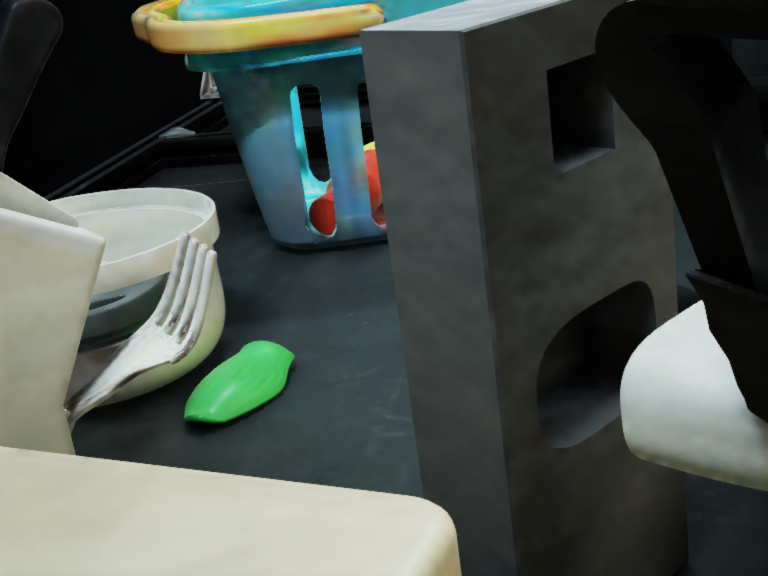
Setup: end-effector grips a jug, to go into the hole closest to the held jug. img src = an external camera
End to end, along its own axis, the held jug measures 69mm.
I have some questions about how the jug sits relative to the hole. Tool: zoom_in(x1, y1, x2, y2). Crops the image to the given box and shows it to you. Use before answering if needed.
zoom_in(458, 220, 768, 530)
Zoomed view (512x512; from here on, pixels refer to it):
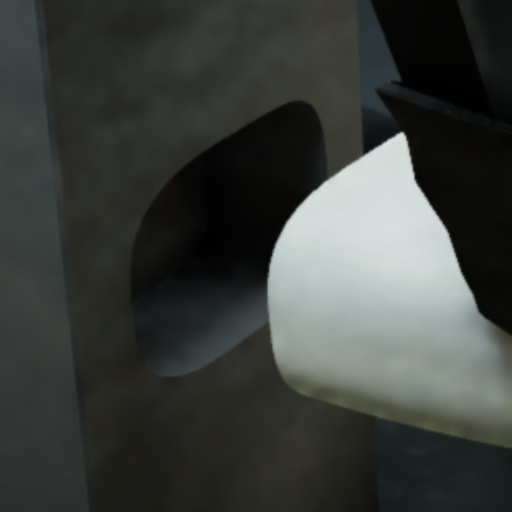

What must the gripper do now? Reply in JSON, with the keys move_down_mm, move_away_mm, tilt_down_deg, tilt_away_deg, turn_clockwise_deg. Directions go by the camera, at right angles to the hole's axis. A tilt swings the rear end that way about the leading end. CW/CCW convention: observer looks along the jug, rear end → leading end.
{"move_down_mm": 1.6, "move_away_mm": 0.7, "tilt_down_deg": 2, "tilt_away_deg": 2, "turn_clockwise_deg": 0}

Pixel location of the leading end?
(359, 258)

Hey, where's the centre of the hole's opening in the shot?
(235, 240)

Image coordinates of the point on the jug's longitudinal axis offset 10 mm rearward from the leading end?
(430, 273)

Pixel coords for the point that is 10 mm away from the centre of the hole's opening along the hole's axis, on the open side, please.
(299, 256)

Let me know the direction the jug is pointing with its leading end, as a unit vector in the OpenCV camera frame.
[-0.69, -0.13, 0.71]

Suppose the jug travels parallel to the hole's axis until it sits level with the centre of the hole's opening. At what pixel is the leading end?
(235, 228)
